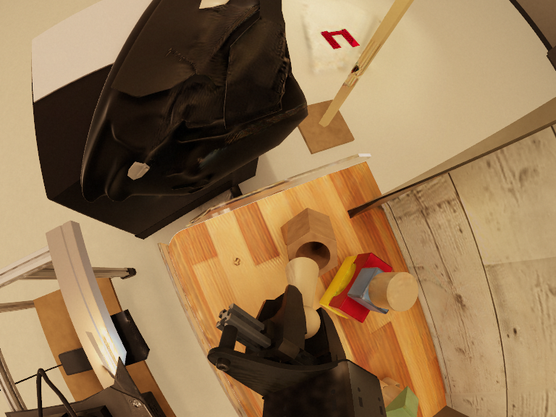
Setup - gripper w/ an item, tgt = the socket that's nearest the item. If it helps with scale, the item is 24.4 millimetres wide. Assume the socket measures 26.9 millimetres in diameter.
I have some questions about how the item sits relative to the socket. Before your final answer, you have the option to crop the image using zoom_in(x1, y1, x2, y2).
zoom_in(240, 200, 360, 320)
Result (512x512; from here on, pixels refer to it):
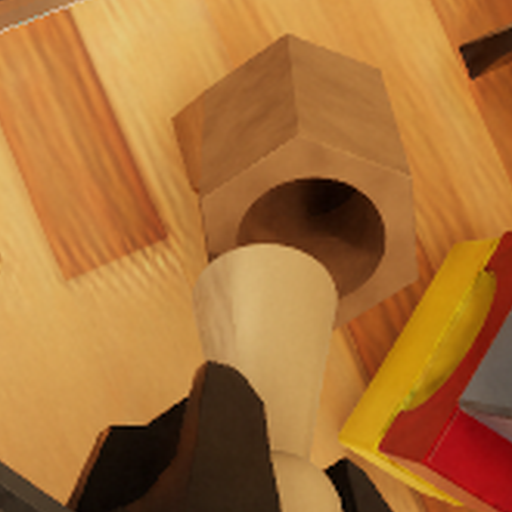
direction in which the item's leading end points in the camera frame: [0.06, -0.43, 0.90]
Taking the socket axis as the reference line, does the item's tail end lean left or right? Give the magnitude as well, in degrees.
left, 1°
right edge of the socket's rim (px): (386, 236)
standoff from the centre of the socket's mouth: 15.6 mm
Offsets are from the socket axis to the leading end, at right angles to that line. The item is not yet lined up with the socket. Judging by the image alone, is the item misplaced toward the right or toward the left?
Toward the left
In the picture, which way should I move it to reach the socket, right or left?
right
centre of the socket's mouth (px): (311, 243)
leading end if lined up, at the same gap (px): (316, 290)
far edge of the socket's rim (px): (315, 304)
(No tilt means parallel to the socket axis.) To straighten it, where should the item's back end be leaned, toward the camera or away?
It should be leaned toward the camera.
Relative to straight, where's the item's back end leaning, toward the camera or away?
It's leaning away from the camera.
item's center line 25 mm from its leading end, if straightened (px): (267, 392)
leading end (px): (264, 300)
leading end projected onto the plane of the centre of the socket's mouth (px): (262, 252)
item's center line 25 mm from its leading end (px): (266, 402)
